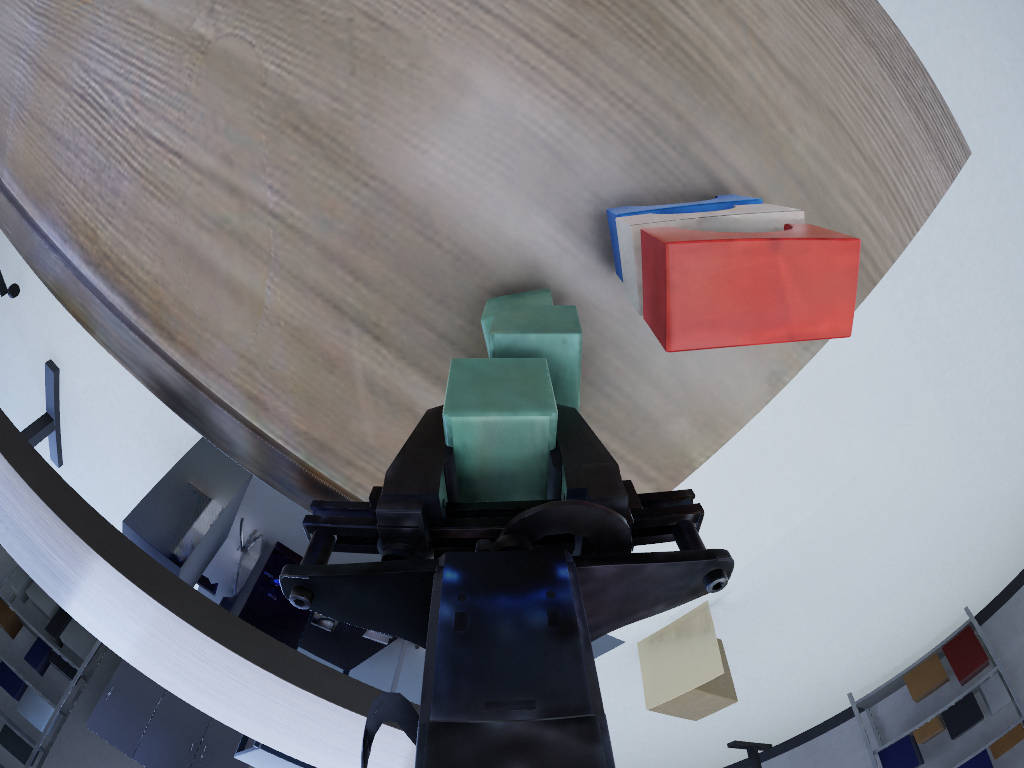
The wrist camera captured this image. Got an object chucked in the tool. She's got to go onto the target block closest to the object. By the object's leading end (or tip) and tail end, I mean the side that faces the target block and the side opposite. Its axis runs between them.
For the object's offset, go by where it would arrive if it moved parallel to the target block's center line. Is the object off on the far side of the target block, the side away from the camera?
Yes

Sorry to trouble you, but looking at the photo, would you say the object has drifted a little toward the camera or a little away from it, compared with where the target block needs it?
away

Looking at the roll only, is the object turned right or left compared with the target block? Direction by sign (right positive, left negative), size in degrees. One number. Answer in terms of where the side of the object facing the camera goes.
1.5

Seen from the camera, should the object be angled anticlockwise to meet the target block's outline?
Yes

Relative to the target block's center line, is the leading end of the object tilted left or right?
Left

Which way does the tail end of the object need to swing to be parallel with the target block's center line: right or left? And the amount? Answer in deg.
6.7° left

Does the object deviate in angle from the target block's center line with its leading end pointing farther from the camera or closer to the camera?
Closer

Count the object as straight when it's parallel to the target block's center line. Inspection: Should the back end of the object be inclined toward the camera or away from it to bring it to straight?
The back end should be inclined 4.2° toward the camera.
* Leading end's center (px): [500, 436]
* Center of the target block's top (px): [535, 415]
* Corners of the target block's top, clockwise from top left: [488, 333], [582, 333], [573, 483], [495, 482]
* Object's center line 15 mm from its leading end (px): [501, 466]
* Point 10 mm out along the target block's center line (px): [534, 431]
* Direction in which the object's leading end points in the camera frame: [-0.06, -0.52, 0.85]
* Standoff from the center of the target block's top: 6.7 mm
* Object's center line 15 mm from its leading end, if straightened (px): [496, 463]
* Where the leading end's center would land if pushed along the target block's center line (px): [501, 426]
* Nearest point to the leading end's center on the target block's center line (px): [535, 426]
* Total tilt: 8.0°
